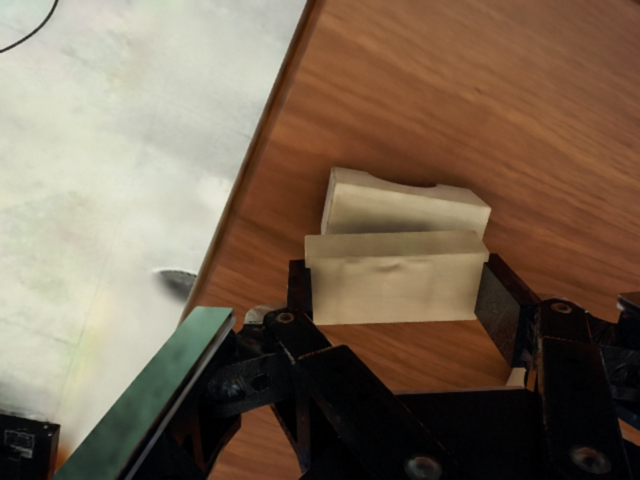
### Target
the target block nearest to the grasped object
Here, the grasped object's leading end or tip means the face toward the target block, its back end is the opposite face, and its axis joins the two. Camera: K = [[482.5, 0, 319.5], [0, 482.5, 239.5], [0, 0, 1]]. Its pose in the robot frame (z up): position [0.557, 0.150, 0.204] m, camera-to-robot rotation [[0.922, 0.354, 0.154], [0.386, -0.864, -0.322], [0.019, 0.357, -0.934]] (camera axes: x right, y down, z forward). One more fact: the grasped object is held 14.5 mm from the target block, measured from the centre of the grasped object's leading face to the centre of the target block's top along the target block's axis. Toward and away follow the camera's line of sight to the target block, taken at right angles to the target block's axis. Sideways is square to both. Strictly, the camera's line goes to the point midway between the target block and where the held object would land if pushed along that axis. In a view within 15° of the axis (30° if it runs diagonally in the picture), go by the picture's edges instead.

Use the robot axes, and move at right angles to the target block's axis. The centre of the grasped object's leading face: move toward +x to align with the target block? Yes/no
yes
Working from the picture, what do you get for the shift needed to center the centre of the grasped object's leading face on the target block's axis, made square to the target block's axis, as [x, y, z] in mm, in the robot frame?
[4.7, 11.3, 0.0]
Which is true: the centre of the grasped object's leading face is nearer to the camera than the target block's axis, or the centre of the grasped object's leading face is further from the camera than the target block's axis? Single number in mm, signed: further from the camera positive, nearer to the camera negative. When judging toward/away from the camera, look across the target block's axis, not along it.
4
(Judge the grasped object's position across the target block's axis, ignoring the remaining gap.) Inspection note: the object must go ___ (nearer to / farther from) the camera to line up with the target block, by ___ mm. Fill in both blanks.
Nearer to, 4 mm
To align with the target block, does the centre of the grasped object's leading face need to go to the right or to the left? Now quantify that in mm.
12 mm right
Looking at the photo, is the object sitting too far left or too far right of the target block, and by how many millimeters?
Too far left, 12 mm
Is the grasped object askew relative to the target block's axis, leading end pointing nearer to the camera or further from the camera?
nearer
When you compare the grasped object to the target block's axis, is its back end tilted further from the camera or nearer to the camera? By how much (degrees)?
10° further
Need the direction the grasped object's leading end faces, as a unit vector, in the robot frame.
[-0.08, 0.16, -0.98]
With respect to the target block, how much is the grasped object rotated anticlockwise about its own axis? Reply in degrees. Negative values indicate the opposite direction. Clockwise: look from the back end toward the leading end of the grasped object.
11
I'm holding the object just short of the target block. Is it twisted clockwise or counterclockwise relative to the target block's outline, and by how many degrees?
Counterclockwise, 11 degrees.
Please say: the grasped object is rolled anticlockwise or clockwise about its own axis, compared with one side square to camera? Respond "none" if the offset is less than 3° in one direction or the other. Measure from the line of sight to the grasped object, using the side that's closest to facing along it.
clockwise
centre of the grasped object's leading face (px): (388, 265)
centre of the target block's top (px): (406, 229)
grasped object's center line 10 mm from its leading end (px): (392, 281)
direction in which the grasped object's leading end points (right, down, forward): [-0.03, -0.52, 0.86]
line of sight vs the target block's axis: 23°
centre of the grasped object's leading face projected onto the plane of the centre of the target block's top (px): (382, 250)
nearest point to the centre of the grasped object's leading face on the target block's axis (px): (413, 243)
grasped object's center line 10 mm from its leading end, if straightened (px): (392, 277)
